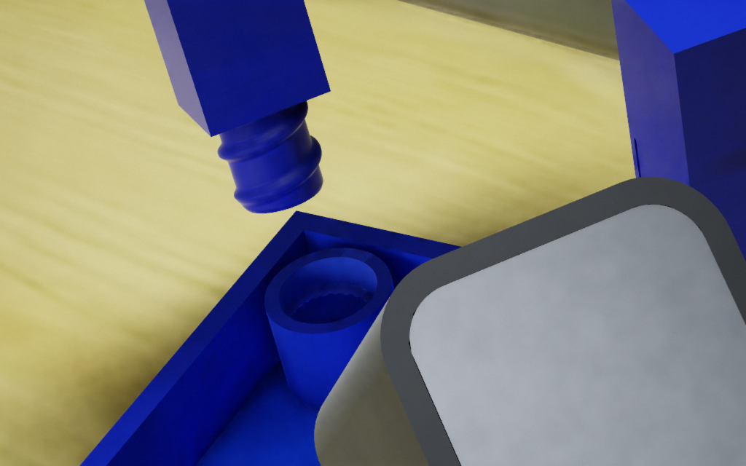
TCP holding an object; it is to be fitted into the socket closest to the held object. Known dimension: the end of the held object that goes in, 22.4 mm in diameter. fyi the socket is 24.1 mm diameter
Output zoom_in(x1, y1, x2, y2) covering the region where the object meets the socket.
zoom_in(50, 16, 500, 466)
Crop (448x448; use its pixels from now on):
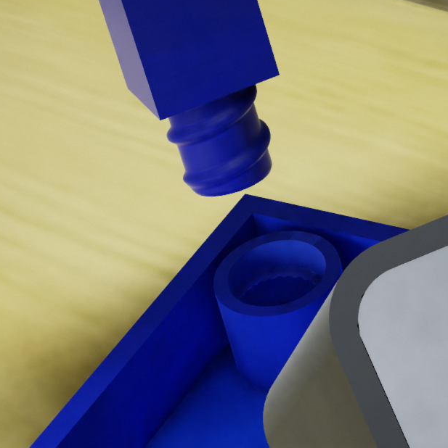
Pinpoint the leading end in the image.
(231, 177)
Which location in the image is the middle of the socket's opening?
(276, 272)
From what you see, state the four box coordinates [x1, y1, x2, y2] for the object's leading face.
[190, 158, 273, 197]
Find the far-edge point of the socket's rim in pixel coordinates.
(267, 242)
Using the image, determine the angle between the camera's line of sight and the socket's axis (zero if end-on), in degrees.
51
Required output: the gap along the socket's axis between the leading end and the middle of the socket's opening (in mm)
30
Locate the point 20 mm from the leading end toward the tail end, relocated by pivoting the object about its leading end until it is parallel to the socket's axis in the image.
(212, 110)
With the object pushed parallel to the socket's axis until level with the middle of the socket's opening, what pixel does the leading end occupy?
(258, 272)
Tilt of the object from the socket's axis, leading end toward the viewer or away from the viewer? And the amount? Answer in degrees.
15 deg toward
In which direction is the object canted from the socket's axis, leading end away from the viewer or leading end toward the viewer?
Toward
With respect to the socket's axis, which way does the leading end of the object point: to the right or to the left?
Right
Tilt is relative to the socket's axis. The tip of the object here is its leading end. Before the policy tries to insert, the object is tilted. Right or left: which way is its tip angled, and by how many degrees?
Right, 2 degrees
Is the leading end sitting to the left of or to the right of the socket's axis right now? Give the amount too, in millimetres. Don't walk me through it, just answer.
4 mm left
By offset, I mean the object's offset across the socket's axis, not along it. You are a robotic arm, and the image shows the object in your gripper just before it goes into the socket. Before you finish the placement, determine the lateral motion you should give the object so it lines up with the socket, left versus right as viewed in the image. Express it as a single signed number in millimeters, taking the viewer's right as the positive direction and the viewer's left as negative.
+4 mm
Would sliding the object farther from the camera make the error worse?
Yes
